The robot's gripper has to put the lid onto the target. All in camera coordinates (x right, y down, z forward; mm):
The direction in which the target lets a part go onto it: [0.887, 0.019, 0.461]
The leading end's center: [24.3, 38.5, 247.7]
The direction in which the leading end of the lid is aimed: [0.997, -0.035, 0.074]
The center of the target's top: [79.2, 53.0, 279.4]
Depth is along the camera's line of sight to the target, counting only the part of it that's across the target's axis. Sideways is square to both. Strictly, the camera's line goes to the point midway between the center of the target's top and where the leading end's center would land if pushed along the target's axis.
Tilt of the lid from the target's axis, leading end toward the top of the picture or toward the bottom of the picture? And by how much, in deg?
2° down

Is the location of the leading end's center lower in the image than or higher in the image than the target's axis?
higher

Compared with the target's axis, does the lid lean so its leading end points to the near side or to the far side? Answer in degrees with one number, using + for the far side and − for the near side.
-23

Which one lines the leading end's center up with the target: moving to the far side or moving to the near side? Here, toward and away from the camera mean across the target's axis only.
far side
